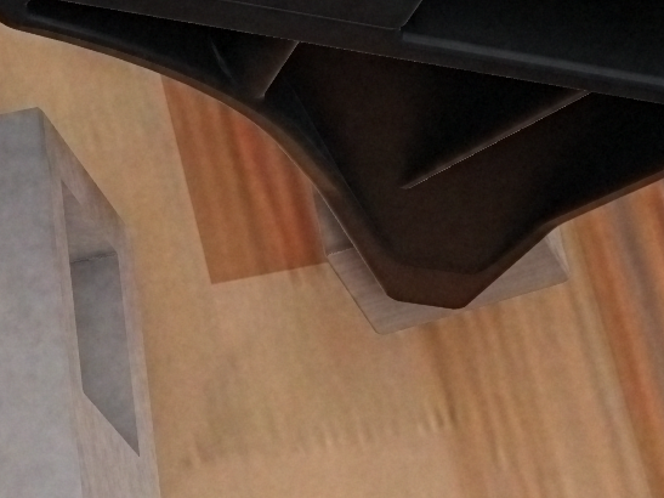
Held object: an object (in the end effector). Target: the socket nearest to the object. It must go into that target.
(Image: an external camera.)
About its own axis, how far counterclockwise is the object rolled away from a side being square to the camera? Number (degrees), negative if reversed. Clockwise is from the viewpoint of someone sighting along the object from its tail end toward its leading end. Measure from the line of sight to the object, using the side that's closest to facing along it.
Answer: -28
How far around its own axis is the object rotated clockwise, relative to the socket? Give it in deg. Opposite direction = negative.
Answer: +5
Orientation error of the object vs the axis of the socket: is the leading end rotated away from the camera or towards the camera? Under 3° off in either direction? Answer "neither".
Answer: neither
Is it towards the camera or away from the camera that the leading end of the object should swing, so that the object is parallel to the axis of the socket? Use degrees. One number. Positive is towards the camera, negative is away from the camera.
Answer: +1
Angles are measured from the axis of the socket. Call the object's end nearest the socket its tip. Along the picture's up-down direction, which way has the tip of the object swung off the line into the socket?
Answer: Downward
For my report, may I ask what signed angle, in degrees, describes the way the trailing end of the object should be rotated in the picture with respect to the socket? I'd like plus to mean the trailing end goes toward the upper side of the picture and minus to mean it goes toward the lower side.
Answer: -6°
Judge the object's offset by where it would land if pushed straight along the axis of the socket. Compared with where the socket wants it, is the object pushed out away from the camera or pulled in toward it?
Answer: Pushed out
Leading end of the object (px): [332, 207]
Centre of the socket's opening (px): [100, 320]
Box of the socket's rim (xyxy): [60, 177, 140, 457]
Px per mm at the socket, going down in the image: 6.9
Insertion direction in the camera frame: [-0.96, 0.18, 0.21]
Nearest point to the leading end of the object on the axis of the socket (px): [343, 274]
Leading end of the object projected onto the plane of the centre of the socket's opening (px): [90, 253]
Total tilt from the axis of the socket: 6°
